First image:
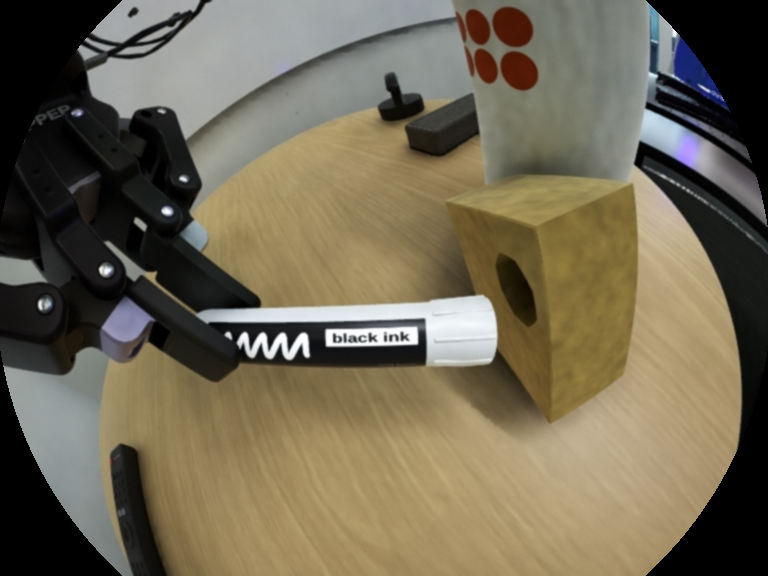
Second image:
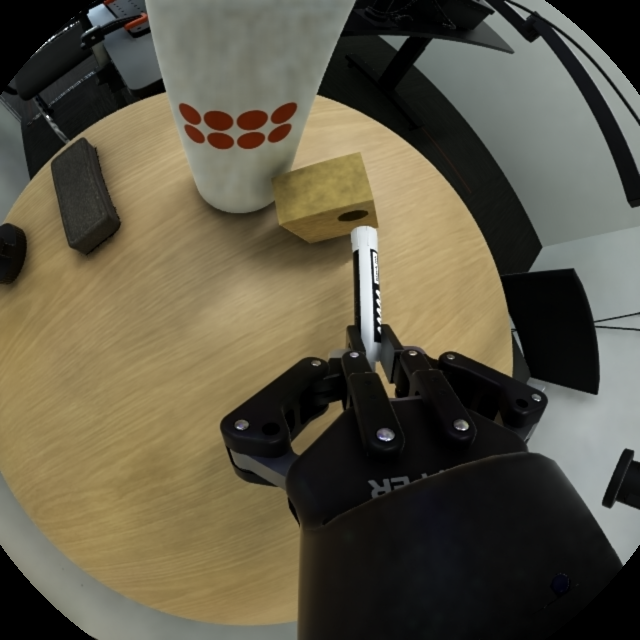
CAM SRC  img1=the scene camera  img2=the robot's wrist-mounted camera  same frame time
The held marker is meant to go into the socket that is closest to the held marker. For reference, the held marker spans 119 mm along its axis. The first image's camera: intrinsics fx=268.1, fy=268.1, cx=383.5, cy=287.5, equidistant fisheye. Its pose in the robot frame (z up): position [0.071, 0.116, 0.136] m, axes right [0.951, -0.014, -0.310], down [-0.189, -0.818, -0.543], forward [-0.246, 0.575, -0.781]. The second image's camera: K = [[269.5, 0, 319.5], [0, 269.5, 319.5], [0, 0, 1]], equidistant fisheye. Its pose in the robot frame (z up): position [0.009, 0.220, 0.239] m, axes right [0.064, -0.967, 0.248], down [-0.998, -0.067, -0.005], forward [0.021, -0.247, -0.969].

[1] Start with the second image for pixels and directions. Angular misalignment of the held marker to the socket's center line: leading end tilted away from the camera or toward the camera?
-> away
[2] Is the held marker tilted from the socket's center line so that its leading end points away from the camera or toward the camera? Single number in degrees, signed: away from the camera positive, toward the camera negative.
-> 19
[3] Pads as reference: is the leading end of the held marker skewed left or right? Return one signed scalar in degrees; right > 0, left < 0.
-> 2
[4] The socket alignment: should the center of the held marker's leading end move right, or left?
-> left
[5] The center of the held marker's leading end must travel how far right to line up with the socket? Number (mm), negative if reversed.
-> -5.1
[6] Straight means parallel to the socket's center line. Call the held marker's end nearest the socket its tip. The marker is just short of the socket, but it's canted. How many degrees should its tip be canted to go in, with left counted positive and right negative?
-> +8°
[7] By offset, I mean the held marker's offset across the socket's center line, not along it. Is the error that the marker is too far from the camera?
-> Yes
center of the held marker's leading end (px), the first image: (486, 330)
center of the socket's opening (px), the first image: (514, 290)
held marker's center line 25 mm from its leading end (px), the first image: (397, 335)
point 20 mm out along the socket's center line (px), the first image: (454, 318)
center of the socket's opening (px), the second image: (352, 216)
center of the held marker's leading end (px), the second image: (363, 232)
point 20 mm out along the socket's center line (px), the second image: (358, 241)
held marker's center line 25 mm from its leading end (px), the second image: (365, 263)
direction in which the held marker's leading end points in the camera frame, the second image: [0.02, -0.97, 0.25]
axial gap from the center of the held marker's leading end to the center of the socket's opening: 13.1 mm
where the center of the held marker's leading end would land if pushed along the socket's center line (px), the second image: (360, 216)
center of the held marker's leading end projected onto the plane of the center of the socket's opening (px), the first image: (525, 311)
